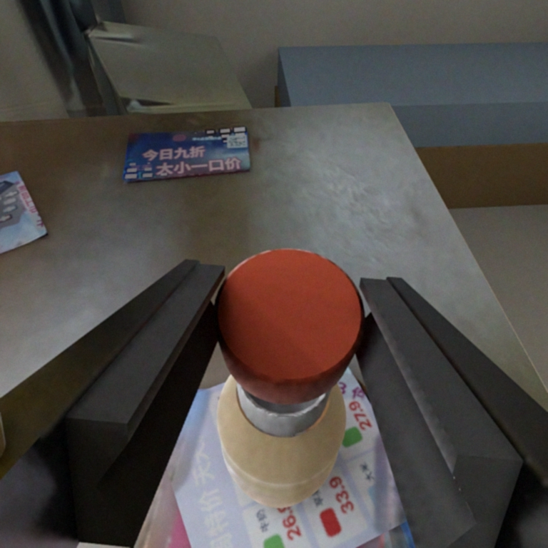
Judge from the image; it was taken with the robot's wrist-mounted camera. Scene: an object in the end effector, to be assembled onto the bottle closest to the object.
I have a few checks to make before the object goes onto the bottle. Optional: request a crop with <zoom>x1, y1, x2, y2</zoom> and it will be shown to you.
<zoom>180, 220, 420, 460</zoom>
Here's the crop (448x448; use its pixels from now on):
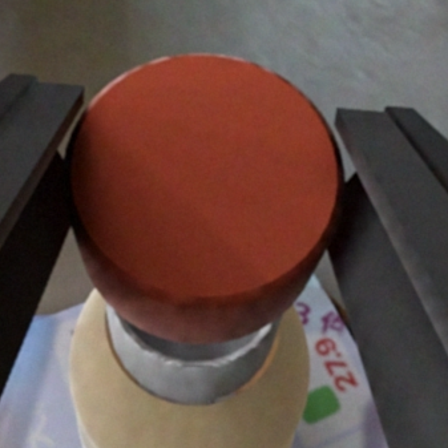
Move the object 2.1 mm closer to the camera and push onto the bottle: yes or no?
No. That move goes the wrong way. Swing the object's back end 8 deg farther from the camera, pivoting on its lower end. Move the object 2.1 mm farther from the camera. Then slide it straight on.
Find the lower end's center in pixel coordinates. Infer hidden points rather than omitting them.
(199, 218)
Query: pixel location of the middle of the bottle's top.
(195, 279)
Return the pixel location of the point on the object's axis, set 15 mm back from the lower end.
(202, 179)
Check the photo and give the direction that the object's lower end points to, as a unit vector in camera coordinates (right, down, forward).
[-0.01, 0.52, 0.85]
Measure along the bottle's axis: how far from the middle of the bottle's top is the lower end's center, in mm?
27.7 mm
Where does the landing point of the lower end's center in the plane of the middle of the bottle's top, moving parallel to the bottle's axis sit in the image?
(193, 289)
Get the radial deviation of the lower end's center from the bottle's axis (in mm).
2.1
